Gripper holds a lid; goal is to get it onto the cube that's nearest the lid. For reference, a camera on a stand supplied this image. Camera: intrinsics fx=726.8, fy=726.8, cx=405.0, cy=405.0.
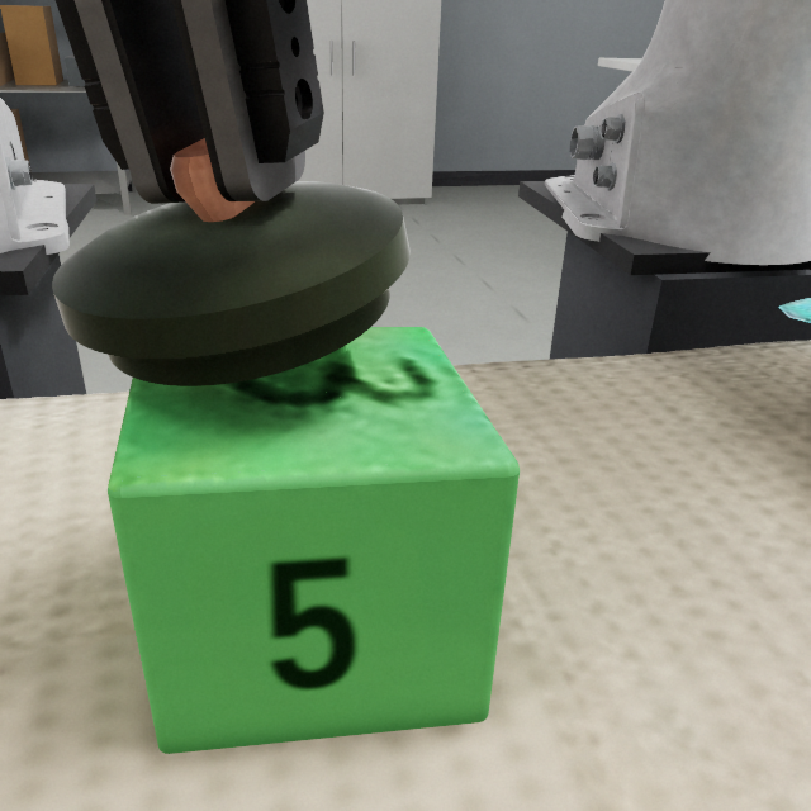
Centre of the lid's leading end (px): (251, 310)
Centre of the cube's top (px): (302, 383)
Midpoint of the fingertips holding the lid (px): (217, 148)
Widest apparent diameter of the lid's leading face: 289 px
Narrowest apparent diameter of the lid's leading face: 115 px
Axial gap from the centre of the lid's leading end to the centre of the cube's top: 12.2 mm
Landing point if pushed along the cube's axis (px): (254, 365)
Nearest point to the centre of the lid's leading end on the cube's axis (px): (300, 327)
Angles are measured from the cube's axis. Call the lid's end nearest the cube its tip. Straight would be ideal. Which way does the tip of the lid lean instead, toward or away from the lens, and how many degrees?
Away from the lens, 3°
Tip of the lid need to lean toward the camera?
Yes
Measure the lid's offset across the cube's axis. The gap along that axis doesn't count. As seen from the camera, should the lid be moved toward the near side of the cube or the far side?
near
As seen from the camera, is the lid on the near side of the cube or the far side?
far
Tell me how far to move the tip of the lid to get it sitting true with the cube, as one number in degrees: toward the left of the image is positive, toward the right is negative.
10°
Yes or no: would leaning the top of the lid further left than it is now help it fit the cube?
no
